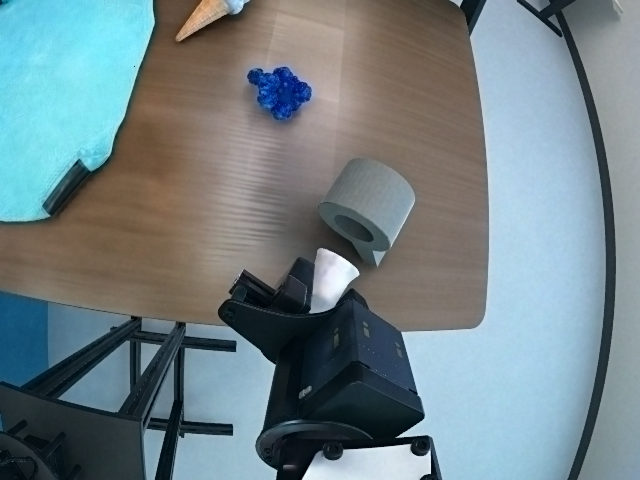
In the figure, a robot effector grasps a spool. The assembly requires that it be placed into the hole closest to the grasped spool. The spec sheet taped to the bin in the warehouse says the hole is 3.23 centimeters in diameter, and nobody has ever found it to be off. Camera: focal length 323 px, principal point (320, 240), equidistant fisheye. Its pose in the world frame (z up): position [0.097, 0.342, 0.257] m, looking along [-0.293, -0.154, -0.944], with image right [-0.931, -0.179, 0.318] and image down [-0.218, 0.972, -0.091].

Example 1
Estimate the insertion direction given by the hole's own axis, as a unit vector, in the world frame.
[-0.38, -0.93, 0.00]
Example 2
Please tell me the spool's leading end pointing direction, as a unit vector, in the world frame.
[-0.38, -0.92, 0.02]
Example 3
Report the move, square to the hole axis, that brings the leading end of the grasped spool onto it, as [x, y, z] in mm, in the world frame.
[-3.5, 1.4, -22.1]
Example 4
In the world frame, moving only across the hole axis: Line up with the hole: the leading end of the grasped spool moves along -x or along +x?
-x
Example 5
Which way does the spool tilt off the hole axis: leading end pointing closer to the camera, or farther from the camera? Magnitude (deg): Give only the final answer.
closer, 1°
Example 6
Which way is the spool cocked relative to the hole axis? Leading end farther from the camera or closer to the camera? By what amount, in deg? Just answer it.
closer, 1°
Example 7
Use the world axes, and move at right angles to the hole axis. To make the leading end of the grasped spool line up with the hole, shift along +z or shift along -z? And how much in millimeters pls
-z, 22 mm
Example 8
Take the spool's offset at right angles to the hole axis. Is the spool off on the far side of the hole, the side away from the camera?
No
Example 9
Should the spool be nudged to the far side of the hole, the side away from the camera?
Yes
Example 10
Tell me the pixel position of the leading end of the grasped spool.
(338, 261)
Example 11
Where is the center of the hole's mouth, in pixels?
(353, 228)
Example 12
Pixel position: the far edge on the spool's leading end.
(336, 265)
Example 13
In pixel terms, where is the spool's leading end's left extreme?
(318, 248)
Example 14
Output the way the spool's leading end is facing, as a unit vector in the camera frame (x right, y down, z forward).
[0.53, -0.82, 0.24]
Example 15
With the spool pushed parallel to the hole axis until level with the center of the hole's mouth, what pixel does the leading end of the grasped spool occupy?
(363, 221)
